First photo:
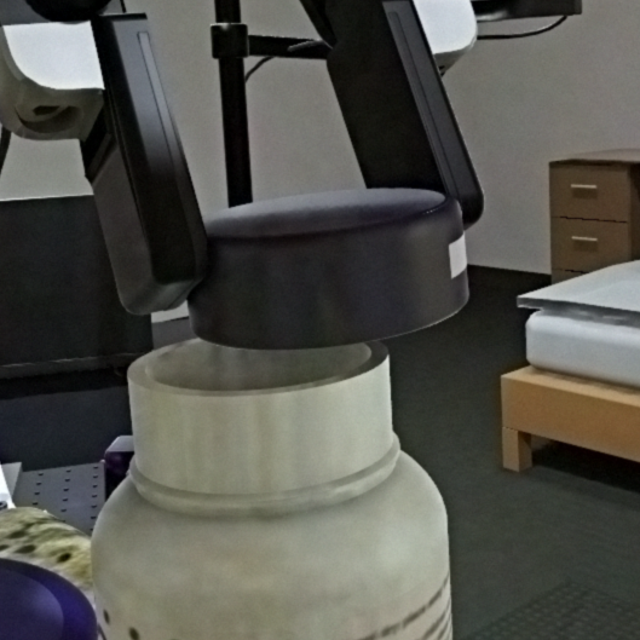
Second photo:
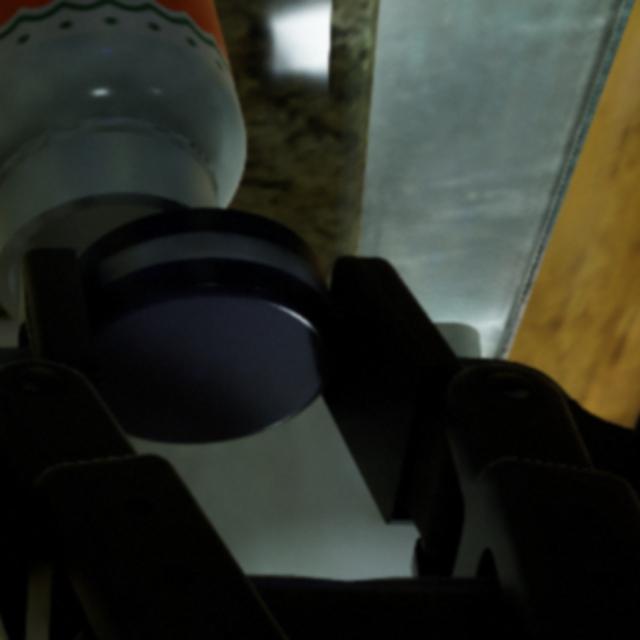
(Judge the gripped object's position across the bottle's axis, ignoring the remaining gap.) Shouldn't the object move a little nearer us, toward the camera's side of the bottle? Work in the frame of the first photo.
Yes
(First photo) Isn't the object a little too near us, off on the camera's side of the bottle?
No
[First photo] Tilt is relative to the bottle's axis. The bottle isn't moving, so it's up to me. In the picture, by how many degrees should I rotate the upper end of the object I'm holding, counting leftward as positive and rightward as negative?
-3°
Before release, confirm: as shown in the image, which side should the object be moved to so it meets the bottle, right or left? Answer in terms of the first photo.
Left
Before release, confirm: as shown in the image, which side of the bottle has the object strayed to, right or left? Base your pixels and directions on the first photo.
Right
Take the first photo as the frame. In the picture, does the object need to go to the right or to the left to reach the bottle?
It needs to go to the left.
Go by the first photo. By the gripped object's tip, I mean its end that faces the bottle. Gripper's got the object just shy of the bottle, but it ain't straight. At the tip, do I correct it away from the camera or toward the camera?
Toward
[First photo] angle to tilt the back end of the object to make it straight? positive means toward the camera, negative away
-2°
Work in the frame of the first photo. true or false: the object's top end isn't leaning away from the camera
true
